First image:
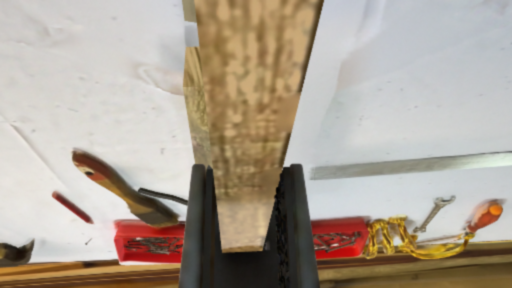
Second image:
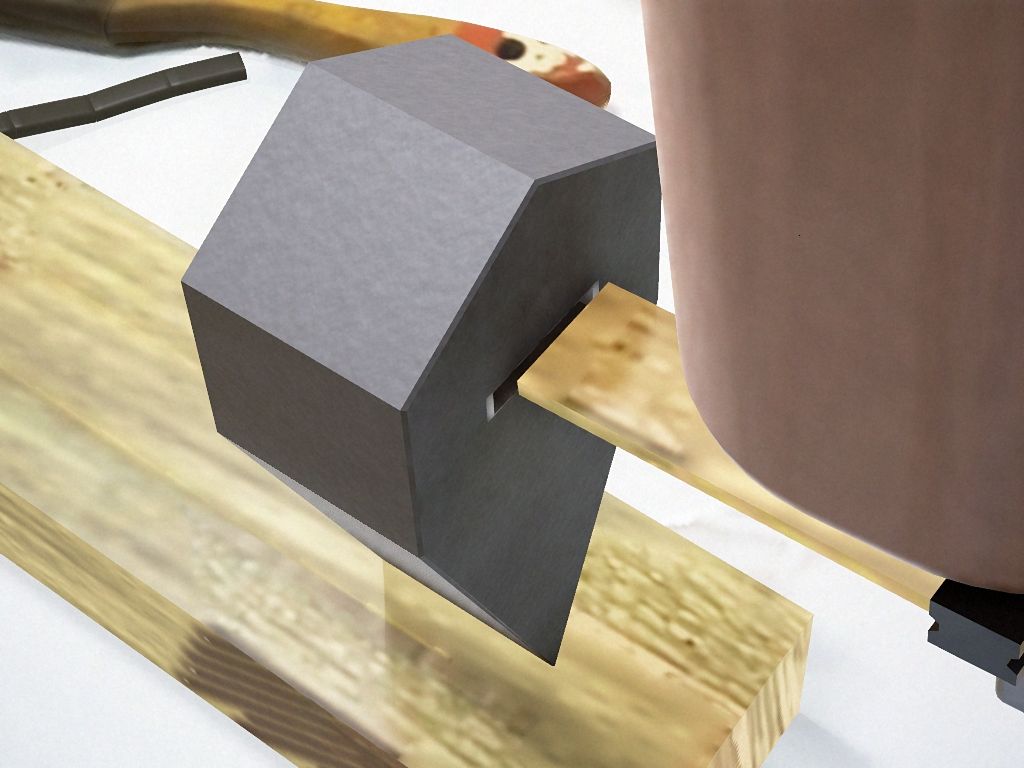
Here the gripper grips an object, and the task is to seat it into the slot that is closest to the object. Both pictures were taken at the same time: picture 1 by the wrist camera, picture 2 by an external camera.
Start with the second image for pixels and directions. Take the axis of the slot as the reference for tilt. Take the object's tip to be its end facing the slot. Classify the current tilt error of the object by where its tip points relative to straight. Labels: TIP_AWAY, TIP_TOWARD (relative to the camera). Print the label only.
TIP_AWAY

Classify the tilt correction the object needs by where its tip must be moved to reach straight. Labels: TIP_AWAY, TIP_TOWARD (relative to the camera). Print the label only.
TIP_TOWARD

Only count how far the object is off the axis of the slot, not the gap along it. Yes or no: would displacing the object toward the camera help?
No

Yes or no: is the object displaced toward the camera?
Yes

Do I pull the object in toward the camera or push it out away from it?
Push it out away from the camera, 1.0 mm.

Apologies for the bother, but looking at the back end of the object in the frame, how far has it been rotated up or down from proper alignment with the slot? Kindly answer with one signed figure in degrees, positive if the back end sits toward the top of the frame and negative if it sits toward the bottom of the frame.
+2°

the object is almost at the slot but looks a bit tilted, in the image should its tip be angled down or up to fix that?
its tip should be angled up.

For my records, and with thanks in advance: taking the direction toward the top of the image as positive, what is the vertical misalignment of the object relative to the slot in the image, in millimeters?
+2.9 mm

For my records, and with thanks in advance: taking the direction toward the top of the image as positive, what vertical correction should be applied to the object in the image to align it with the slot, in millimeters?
-2.9 mm
